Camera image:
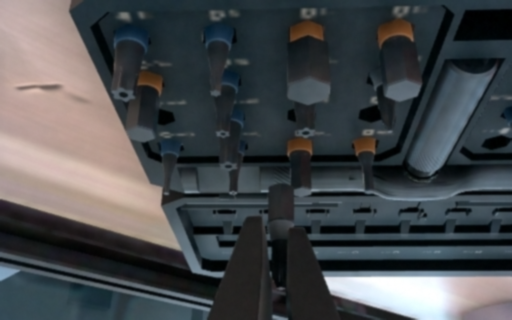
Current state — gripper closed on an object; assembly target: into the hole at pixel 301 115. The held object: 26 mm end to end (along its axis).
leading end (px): (281, 188)
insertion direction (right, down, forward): [0.01, -0.88, 0.48]
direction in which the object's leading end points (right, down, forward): [0.02, -0.88, 0.48]
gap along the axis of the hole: 16.0 mm
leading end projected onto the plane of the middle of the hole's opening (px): (280, 133)
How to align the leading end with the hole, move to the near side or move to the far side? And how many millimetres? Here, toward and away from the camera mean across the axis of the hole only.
8.8 mm to the near side
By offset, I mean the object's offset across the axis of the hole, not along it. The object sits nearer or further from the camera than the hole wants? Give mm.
Further, 8.8 mm.
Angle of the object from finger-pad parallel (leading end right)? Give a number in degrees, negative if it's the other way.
+1.2
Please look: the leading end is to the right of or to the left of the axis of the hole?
left
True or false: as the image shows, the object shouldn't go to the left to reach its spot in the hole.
True
